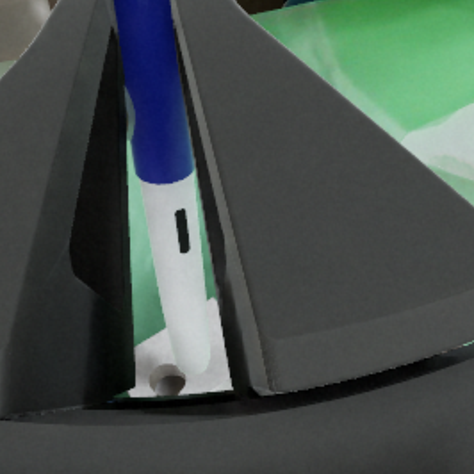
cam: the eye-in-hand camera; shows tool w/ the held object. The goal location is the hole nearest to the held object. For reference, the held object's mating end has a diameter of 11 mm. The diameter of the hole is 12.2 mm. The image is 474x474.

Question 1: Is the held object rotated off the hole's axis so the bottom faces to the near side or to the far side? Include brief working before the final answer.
If it were straight, the held object would be seen about 17° from end-on
It's seen about 33° from end-on
Its top leans 33 - 17 = 16° to the far side, so its bottom points to the near side
So: near side

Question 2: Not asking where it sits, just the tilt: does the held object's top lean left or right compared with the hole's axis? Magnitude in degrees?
right, 5 degrees

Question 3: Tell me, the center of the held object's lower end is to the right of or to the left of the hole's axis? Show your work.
Bottom at [193, 365], hole at [167, 379]
Gap along the axis ≈ 16.9 mm
Pushed straight in, it lands at [196, 378]
Its miss has a component of 28.1 px right
Scale that way ≈ 3.05 px/mm
Offset = 28.1 / 3.05 = 9.2 mm
So: right

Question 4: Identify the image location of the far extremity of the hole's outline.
[161, 364]

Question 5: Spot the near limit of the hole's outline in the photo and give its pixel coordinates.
[173, 395]

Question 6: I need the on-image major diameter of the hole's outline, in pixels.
37 px

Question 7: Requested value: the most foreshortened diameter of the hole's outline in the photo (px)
32 px
